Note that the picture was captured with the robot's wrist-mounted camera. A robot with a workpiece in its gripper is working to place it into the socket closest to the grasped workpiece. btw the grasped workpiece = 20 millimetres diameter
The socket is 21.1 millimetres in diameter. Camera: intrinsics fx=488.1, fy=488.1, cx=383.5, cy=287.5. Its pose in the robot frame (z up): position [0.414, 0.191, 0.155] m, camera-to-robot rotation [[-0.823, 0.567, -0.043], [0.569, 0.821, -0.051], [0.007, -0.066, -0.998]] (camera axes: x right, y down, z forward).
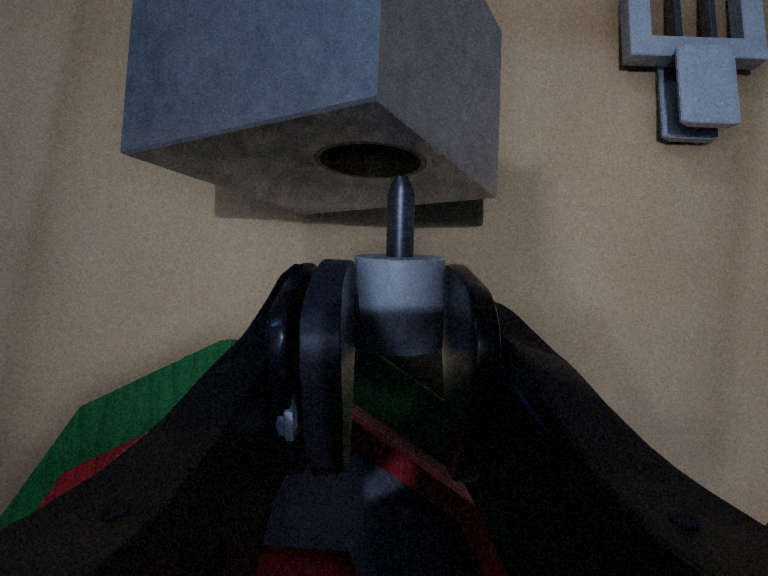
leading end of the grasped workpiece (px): [401, 175]
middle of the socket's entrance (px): [370, 162]
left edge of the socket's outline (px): [319, 159]
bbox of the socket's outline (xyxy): [319, 143, 420, 177]
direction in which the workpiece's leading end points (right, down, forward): [0.02, -0.99, -0.14]
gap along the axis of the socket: 2 mm
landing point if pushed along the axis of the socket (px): [401, 168]
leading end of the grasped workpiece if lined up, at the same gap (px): [370, 169]
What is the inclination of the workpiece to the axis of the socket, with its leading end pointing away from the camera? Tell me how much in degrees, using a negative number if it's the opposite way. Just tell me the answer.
-12
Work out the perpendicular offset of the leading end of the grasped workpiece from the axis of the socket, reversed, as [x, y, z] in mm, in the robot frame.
[5.3, -4.0, 3.3]
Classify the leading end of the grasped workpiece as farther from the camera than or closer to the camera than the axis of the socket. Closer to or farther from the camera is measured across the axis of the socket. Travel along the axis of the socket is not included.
farther
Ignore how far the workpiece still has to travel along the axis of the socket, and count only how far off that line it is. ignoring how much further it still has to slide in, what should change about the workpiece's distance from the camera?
make it closer
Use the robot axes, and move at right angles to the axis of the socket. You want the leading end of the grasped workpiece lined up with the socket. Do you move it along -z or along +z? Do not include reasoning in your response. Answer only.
+z
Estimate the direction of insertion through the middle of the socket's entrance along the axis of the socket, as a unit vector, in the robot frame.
[-0.60, -0.80, 0.00]
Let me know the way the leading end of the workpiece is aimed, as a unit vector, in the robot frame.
[-0.57, -0.80, 0.20]
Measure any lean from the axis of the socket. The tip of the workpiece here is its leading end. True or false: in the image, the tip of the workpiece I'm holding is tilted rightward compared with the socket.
False
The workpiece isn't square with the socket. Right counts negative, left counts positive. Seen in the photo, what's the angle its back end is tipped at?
-2°
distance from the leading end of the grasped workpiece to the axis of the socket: 7 mm
